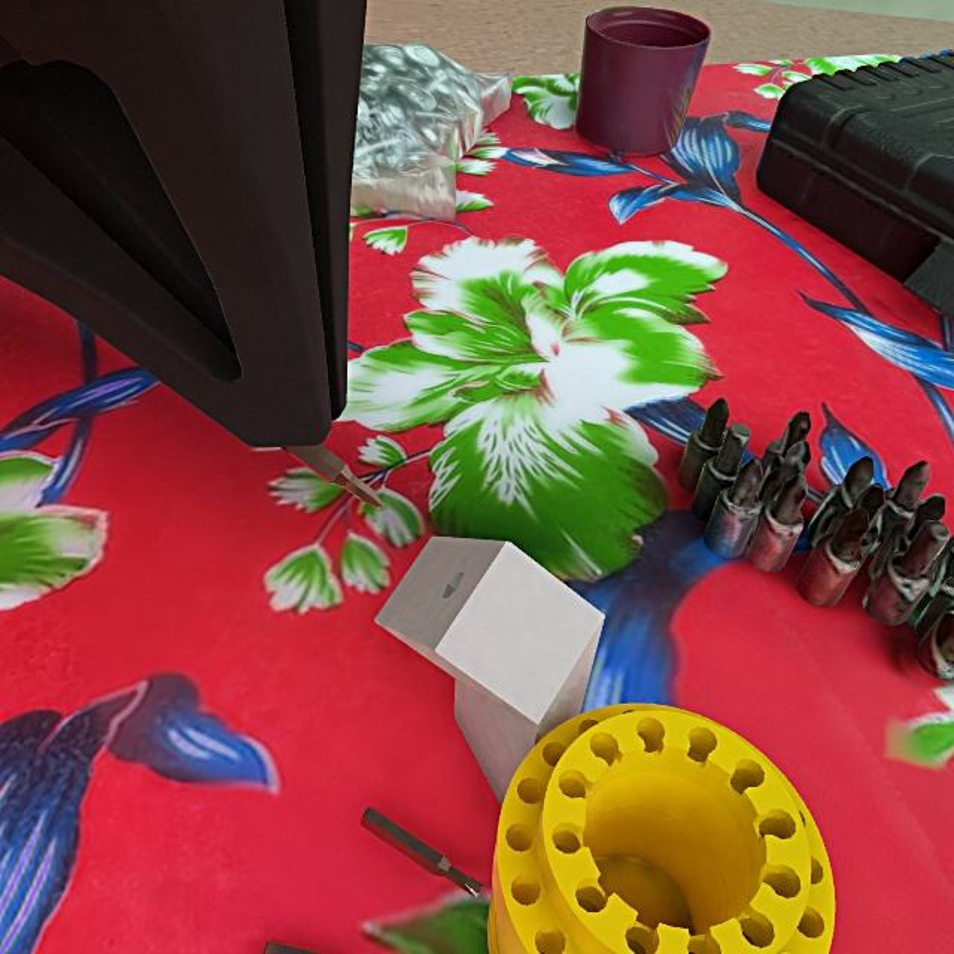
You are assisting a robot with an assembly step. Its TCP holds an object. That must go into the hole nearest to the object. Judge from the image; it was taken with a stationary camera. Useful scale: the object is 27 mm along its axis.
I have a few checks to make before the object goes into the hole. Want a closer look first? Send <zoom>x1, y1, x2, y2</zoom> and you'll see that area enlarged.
<zoom>260, 370, 560, 670</zoom>
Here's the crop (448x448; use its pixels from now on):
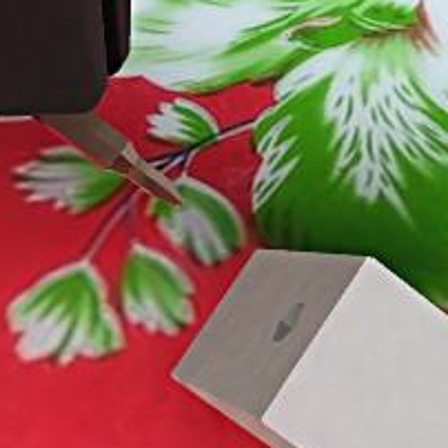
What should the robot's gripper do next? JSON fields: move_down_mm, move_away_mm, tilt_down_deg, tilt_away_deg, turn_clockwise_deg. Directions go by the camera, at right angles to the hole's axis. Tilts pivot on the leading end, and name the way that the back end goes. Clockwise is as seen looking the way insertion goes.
{"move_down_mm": 3.5, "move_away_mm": 2.7, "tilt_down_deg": 0, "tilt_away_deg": 0, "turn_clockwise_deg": 0}
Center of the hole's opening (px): (288, 322)
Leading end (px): (182, 203)
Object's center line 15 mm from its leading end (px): (71, 121)
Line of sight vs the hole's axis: 72°
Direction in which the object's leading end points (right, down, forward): [0.76, 0.59, 0.26]
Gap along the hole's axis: 0.0188 m
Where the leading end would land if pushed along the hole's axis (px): (312, 301)
